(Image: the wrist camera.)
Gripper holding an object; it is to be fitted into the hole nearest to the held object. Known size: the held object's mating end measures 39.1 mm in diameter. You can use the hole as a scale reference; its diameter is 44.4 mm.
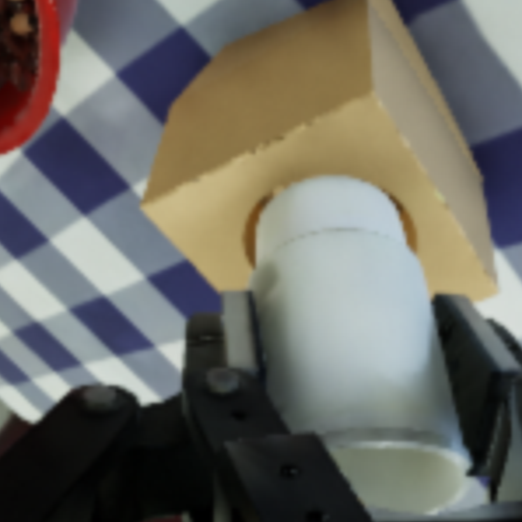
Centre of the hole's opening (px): [330, 245]
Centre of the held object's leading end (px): [326, 216]
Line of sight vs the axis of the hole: 42 degrees
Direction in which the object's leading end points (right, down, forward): [0.06, -0.78, 0.63]
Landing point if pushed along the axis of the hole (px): [327, 198]
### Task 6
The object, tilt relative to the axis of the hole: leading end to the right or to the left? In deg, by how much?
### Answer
8 degrees left
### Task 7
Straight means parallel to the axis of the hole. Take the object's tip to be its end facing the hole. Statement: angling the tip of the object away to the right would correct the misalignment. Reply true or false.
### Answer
true
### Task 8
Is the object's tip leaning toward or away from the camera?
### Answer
It's leaning toward the camera.
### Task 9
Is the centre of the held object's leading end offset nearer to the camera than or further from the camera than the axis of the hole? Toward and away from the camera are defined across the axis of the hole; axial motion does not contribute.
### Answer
Nearer
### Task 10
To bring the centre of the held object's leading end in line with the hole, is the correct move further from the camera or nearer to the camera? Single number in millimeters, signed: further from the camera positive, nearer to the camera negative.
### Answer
15.1
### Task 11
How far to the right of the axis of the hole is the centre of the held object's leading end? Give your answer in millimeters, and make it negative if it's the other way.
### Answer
-1.3
